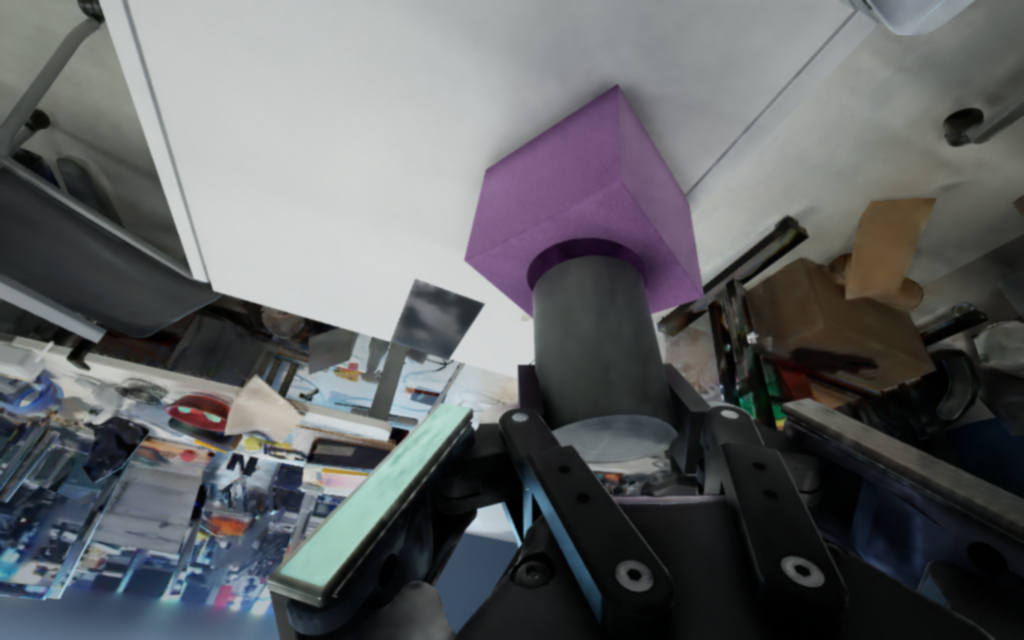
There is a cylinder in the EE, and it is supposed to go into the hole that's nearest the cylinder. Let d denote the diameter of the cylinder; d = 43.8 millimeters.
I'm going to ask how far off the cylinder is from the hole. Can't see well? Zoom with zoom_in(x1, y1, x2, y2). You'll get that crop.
zoom_in(400, 170, 690, 460)
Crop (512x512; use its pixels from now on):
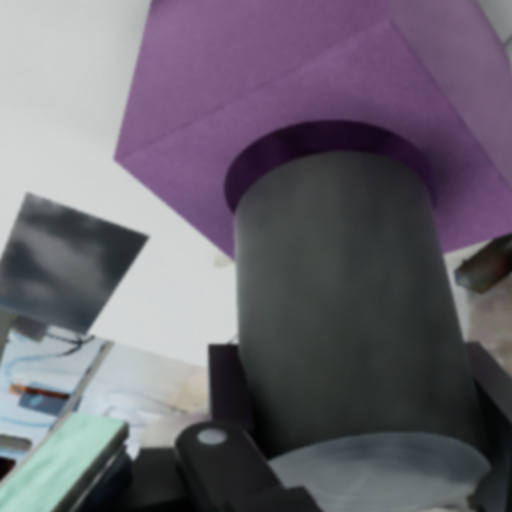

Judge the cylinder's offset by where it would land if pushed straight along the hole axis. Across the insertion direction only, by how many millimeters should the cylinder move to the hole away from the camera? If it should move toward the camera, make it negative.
-3 mm

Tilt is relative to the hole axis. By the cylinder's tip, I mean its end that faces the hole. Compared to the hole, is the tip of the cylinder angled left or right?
Left.

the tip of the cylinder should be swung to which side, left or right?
right

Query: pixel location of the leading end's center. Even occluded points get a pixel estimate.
(330, 215)

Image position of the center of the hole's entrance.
(329, 196)

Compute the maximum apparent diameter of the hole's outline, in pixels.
215 px

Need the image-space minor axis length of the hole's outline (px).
137 px

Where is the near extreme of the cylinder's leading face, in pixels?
(332, 148)

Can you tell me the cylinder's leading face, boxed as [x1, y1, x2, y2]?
[234, 148, 429, 271]

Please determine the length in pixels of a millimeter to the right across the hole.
4.5

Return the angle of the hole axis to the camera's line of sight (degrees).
49.6°

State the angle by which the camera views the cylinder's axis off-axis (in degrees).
51.4°

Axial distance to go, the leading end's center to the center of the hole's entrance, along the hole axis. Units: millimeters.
3 mm

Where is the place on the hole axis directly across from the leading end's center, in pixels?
(328, 207)

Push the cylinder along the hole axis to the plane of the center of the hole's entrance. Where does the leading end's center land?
(330, 204)

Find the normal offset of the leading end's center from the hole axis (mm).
3 mm
